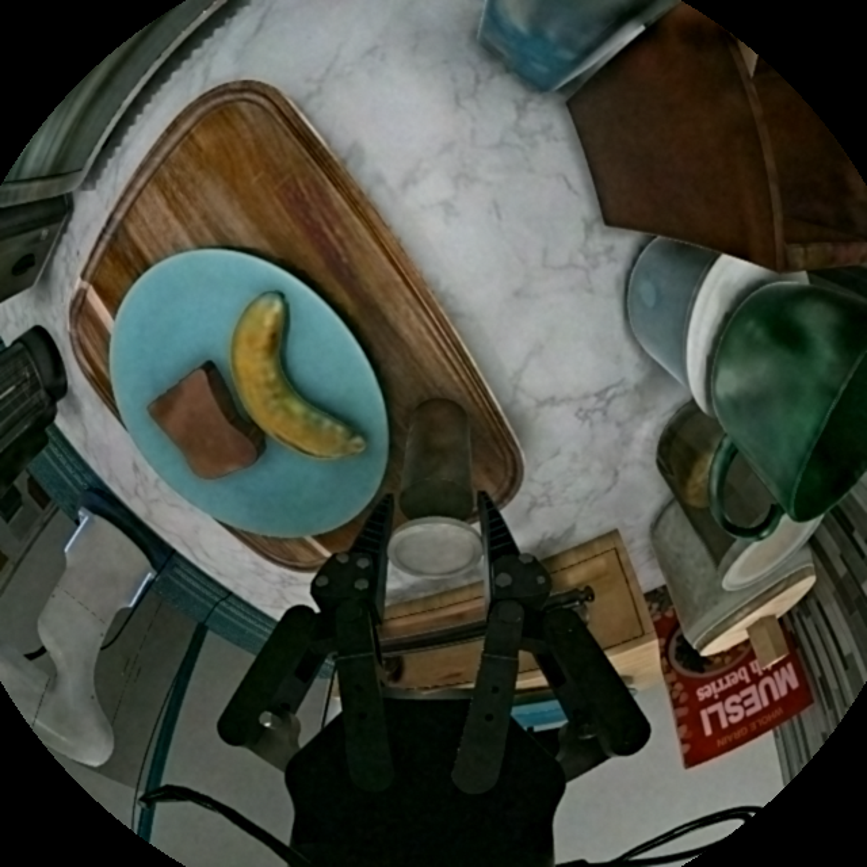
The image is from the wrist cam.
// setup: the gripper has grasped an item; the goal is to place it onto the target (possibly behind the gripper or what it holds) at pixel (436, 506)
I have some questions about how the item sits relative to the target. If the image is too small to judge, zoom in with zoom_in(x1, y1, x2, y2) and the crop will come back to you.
zoom_in(350, 410, 530, 590)
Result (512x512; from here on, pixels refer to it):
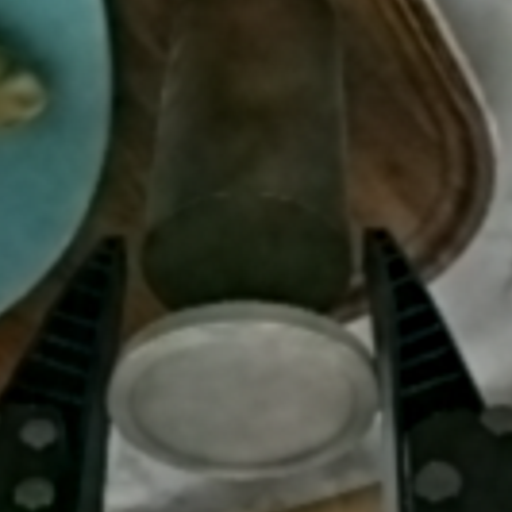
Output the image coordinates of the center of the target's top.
(246, 271)
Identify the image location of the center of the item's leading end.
(244, 386)
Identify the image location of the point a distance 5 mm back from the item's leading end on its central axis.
(244, 412)
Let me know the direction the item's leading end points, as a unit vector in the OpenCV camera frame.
[0.01, -0.58, 0.82]
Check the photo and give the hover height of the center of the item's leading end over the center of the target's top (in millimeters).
29 mm
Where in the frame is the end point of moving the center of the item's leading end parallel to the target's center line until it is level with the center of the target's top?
(248, 254)
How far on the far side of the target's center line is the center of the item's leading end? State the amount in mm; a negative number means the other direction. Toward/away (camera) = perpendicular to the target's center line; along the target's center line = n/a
-5
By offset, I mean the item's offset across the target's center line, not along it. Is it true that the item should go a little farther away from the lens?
Yes
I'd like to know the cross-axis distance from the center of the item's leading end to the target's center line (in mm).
5 mm
